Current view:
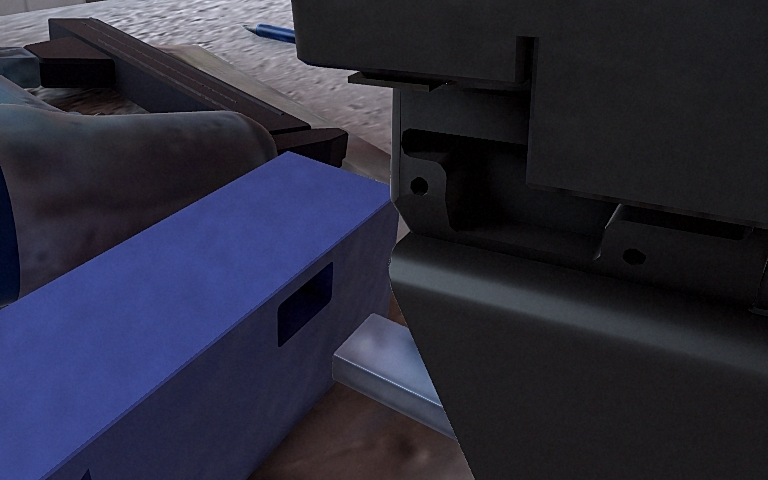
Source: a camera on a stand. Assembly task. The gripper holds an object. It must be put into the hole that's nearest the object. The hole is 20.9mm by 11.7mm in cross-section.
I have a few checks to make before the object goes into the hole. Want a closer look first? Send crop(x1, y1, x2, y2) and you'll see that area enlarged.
crop(230, 240, 430, 440)
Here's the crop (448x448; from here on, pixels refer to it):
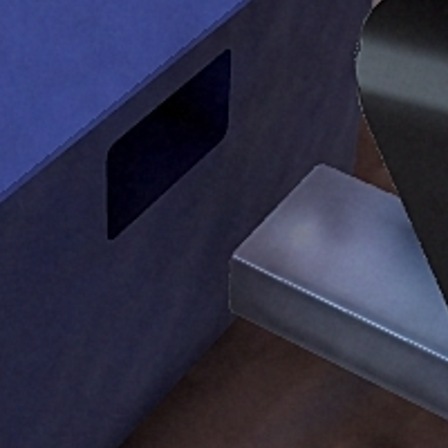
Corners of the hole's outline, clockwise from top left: [106, 149], [232, 44], [227, 135], [106, 245]
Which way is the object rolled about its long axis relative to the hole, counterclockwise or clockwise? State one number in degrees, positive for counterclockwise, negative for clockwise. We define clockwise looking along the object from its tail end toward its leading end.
1
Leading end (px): [273, 233]
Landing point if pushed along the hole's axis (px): [182, 191]
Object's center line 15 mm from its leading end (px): [404, 295]
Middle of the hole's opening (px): [171, 141]
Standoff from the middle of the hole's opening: 11.0 mm
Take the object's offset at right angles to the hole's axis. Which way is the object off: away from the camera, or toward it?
away
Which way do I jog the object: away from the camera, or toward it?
toward
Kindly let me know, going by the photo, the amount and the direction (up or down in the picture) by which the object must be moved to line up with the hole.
Up, 4.1 mm
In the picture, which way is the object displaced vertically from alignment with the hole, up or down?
Down
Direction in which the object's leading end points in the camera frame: [-0.86, -0.34, 0.38]
